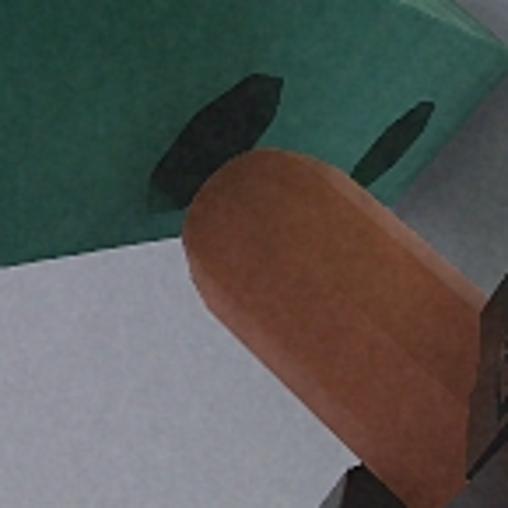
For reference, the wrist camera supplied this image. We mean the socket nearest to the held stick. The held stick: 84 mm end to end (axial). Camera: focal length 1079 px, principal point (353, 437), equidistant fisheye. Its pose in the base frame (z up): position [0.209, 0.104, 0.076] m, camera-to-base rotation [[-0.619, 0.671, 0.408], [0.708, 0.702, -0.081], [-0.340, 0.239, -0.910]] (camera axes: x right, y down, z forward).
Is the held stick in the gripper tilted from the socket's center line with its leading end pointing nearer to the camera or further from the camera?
Further
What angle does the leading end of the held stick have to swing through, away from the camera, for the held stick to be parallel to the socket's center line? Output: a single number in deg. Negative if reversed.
-10.7
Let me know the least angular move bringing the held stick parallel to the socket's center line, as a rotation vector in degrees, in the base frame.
[-10, 0, -5]
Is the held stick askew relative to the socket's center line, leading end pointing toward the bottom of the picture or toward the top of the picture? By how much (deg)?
Down, 1.4°
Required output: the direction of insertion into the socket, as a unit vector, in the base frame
[0.00, -1.00, 0.00]
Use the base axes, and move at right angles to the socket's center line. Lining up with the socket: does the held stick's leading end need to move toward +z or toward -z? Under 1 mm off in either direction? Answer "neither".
-z
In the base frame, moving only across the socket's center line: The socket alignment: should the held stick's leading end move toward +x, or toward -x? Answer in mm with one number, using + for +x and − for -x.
-1.8
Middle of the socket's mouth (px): (215, 145)
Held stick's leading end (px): (230, 199)
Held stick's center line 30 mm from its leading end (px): (433, 386)
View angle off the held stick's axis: 61.2°
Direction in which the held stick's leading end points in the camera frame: [-0.69, -0.67, 0.26]
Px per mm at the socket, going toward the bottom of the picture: 9.0
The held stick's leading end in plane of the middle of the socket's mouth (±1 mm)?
No
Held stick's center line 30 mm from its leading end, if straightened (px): (435, 397)
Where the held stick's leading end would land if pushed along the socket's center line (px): (186, 157)
